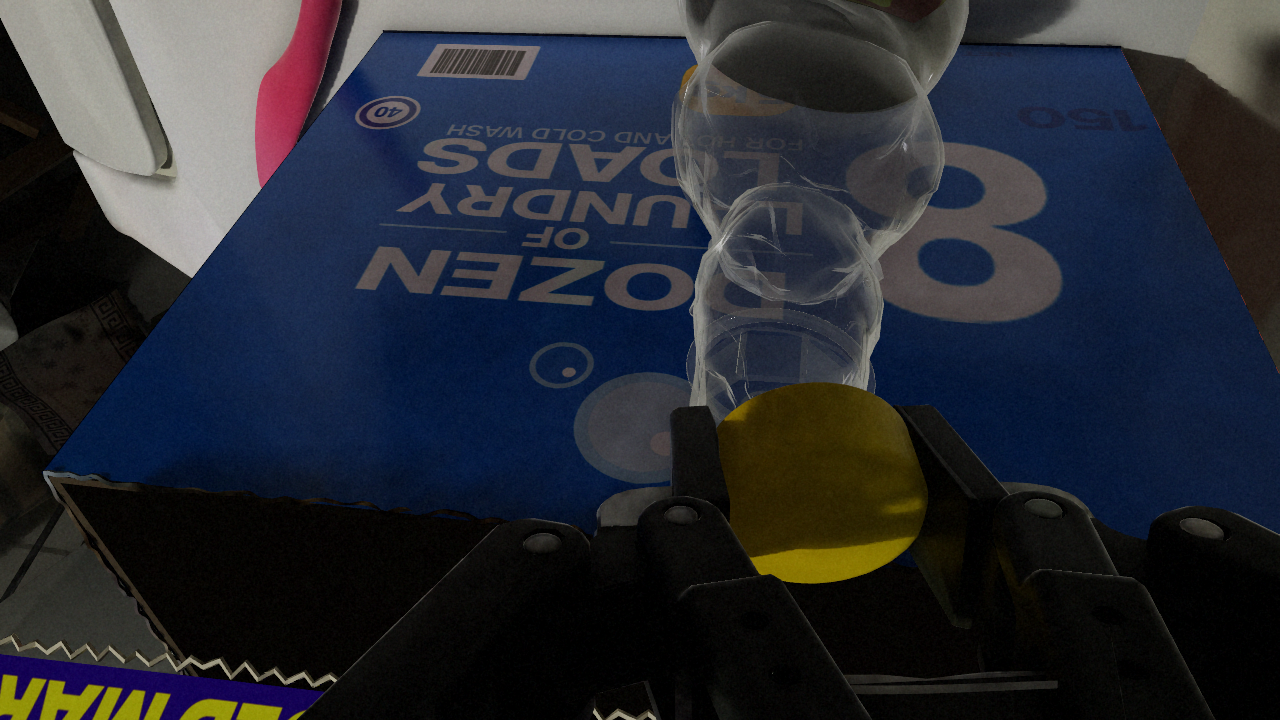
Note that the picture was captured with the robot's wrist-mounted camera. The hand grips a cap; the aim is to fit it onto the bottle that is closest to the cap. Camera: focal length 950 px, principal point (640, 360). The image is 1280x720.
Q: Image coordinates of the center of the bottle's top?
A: (769, 432)

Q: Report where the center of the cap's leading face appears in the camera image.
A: (806, 454)

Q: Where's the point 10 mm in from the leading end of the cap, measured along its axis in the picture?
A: (816, 498)

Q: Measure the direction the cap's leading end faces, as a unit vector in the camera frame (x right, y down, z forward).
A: [-0.03, -0.65, 0.76]

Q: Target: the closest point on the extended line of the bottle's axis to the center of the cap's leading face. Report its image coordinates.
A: (766, 455)

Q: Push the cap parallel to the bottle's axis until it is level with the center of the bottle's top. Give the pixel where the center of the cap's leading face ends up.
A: (808, 432)

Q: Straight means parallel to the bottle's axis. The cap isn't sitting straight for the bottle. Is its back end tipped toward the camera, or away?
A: Toward

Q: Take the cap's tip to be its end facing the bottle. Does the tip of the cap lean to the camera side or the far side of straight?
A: It leans to the far side, by 3°.

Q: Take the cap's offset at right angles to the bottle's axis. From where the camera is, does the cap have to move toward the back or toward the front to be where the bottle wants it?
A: back

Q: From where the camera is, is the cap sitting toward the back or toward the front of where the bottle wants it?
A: front

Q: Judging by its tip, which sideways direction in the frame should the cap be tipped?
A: Right

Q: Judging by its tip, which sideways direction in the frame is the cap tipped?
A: Left
